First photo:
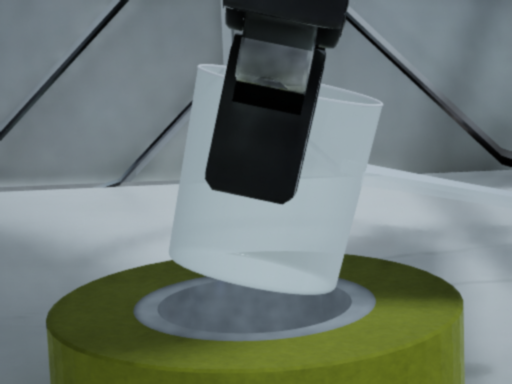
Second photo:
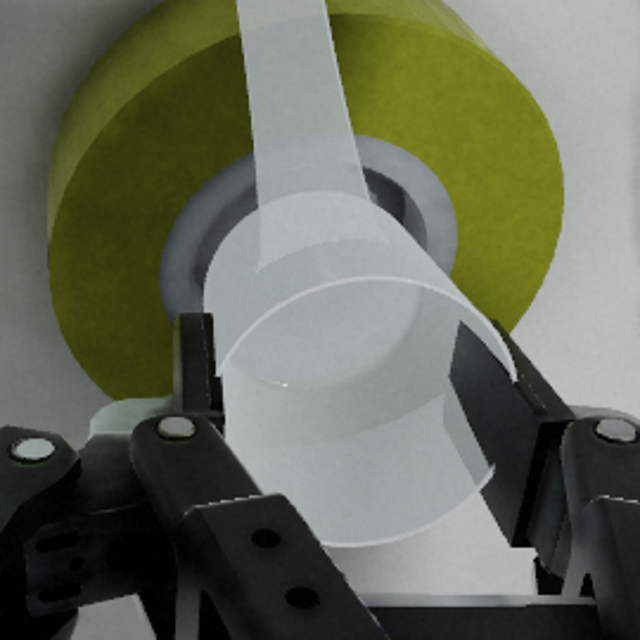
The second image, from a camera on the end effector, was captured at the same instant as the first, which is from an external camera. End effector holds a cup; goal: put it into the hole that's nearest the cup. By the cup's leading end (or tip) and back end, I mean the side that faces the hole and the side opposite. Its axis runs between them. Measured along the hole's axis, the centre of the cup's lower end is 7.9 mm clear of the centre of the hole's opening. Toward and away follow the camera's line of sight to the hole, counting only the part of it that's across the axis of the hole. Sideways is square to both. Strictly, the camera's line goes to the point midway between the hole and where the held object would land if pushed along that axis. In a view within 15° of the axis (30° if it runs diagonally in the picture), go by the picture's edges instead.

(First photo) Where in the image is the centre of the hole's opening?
(254, 304)
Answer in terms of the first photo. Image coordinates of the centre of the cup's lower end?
(251, 272)
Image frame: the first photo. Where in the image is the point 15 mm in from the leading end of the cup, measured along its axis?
(263, 214)
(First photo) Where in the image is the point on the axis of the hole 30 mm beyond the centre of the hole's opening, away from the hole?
(249, 188)
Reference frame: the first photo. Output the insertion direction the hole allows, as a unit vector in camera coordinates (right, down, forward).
[0.04, 0.97, 0.23]
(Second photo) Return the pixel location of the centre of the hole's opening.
(308, 269)
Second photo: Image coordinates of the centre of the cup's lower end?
(312, 294)
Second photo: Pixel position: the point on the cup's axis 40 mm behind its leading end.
(350, 393)
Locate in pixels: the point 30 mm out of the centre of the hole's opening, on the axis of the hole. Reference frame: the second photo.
(346, 366)
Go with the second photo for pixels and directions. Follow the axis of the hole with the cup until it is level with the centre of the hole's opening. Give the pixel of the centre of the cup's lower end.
(303, 271)
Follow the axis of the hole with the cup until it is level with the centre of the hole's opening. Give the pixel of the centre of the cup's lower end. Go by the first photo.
(252, 302)
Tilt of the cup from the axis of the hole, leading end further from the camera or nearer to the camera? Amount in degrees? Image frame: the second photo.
Further, 15 degrees
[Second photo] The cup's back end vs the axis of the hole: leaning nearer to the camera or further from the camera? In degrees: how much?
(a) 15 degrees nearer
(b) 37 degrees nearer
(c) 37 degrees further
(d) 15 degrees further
a
